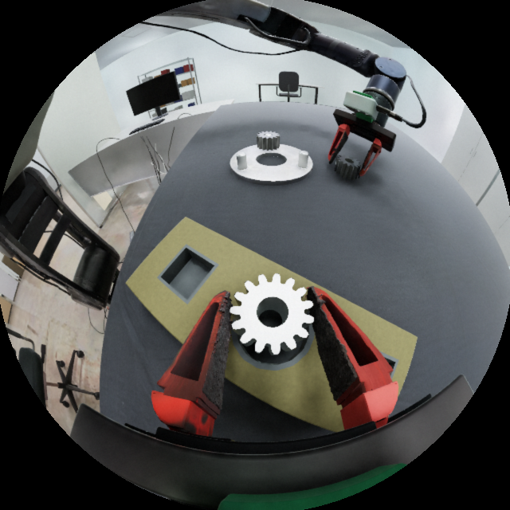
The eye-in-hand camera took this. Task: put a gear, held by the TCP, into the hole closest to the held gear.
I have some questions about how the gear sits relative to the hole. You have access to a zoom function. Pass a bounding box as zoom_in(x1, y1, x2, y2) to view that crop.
zoom_in(200, 250, 340, 390)
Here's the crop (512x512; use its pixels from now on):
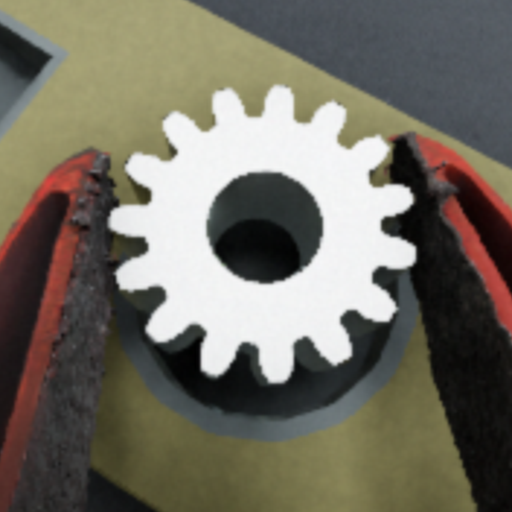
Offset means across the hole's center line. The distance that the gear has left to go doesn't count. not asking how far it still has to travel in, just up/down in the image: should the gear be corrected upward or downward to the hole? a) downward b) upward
a
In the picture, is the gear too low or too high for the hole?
It's too high in the picture.
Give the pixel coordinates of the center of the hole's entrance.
(267, 288)
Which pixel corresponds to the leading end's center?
(256, 261)
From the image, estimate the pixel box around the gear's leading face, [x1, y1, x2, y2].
[131, 146, 378, 385]
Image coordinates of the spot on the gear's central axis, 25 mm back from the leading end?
(265, 226)
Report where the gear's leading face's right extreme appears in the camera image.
(379, 255)
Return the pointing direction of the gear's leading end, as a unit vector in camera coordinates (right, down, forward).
[0.03, 0.53, 0.85]
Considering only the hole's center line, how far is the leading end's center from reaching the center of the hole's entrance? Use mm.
Can't tell exactly from nearly end-on: probably 0 to 10 mm. A side view would help.
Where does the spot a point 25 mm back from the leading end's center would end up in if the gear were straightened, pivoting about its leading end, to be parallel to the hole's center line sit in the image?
(260, 227)
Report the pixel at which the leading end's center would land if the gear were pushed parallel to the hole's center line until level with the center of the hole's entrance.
(255, 262)
